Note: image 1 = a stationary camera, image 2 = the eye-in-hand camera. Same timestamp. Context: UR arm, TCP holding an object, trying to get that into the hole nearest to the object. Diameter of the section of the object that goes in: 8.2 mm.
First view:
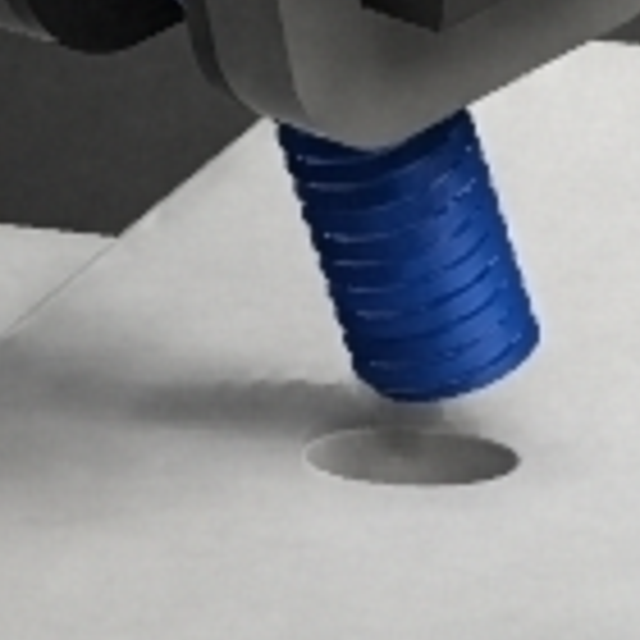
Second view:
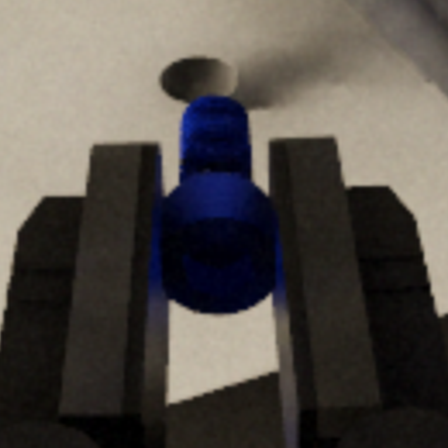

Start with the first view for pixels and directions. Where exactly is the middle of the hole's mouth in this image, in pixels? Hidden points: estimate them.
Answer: (411, 454)
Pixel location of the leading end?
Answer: (447, 353)
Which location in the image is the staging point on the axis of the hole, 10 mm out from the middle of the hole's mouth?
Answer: (420, 228)
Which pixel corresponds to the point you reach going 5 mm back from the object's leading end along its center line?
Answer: (416, 255)
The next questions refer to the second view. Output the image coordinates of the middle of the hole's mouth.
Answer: (198, 81)
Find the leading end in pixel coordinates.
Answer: (215, 121)
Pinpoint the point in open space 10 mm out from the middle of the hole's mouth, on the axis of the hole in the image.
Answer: (199, 151)
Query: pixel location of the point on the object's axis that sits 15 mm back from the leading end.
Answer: (216, 192)
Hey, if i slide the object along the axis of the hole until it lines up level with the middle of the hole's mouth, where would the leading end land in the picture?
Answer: (214, 98)
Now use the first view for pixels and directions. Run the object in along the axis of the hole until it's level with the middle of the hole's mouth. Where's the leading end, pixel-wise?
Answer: (444, 432)
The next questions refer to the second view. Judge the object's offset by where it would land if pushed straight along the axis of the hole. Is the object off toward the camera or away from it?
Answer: away
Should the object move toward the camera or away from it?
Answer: toward
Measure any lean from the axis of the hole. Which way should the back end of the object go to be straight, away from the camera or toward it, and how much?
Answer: Away from the camera, 23 degrees.
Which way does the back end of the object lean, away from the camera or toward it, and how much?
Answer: Toward the camera, 23 degrees.
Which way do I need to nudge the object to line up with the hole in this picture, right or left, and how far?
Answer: Left, 1.9 mm
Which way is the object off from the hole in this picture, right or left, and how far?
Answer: Right, 1.9 mm
